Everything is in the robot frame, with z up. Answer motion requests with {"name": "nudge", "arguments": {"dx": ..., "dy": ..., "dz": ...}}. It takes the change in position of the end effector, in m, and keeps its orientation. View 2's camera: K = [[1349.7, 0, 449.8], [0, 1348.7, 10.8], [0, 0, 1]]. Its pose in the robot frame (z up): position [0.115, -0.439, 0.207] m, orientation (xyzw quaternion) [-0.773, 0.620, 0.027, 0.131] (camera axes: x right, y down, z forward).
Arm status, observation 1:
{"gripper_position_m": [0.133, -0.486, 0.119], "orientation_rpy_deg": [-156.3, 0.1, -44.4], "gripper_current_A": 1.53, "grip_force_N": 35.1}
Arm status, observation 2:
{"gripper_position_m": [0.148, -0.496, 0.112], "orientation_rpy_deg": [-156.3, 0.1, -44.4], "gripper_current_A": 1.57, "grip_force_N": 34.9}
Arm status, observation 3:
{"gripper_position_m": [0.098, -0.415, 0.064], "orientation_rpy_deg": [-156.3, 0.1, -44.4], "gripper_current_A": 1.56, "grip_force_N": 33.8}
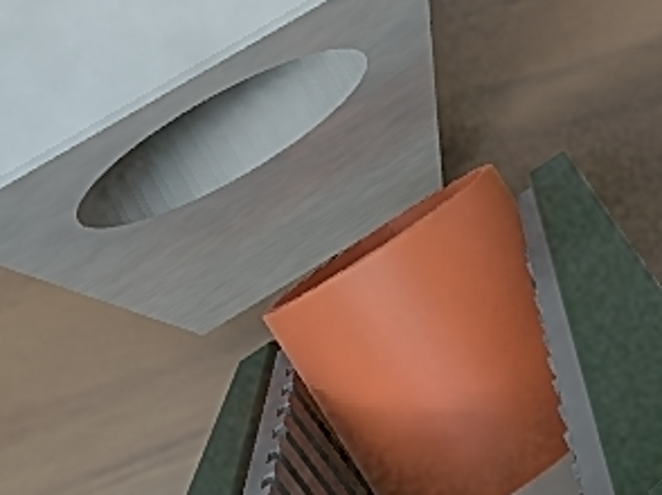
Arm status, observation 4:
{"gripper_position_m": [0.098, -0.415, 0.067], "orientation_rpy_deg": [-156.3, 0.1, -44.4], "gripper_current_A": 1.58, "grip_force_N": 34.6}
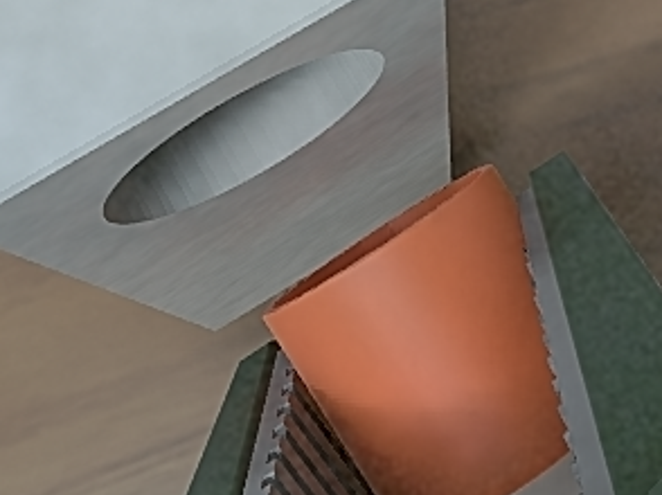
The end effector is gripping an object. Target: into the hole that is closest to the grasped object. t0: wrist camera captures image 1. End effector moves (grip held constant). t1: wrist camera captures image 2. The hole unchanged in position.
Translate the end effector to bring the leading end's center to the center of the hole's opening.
{"name": "nudge", "arguments": {"dx": 0.007, "dy": 0.009, "dz": 0.019}}
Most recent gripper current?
1.58 A
